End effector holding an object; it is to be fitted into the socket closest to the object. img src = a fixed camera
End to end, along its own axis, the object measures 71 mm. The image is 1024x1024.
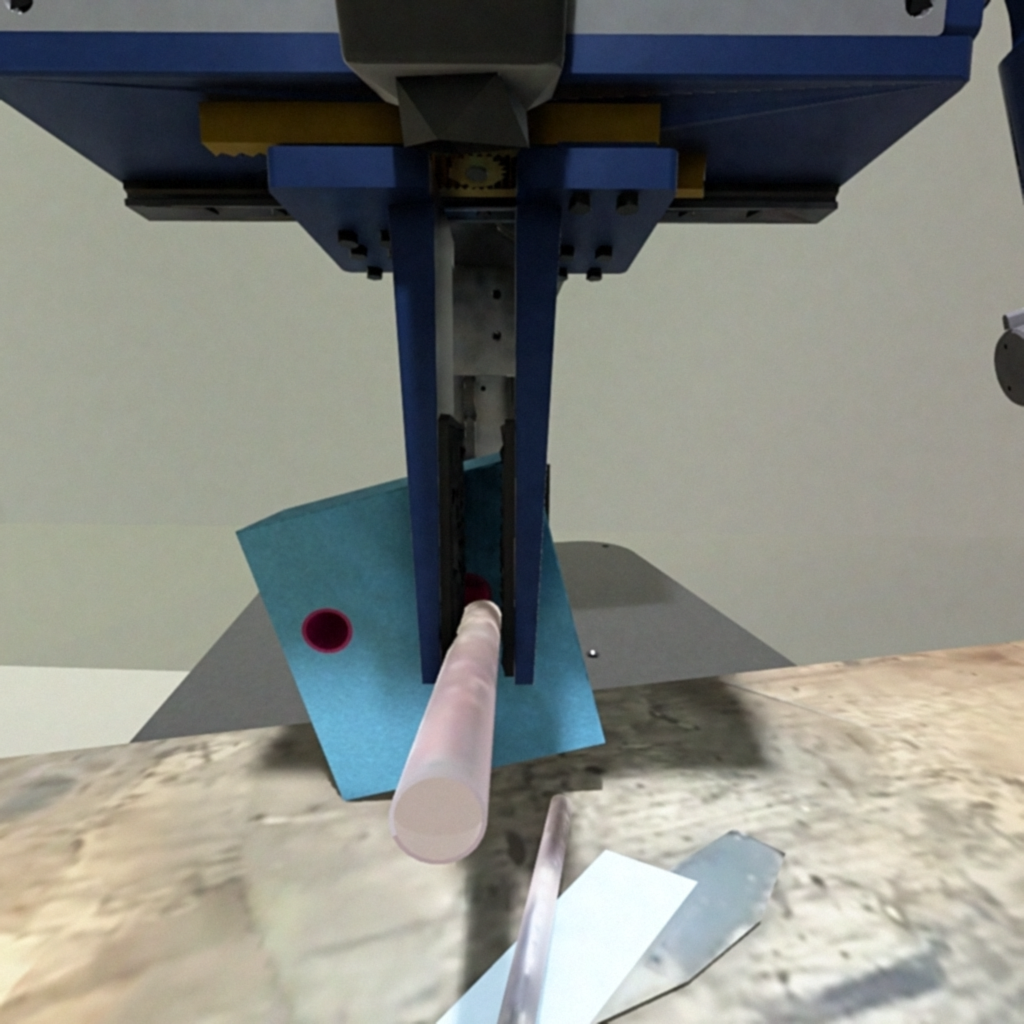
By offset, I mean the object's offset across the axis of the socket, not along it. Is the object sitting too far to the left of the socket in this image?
No

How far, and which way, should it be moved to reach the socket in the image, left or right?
5 mm left

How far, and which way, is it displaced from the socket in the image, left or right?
5 mm right

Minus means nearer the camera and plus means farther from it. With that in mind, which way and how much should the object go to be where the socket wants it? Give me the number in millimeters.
-3 mm

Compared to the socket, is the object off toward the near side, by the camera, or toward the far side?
Toward the far side, 3 mm.

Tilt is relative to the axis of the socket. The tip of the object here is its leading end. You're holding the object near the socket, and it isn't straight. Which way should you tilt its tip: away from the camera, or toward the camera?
toward

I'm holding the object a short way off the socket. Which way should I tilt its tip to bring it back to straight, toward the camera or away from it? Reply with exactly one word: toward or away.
toward
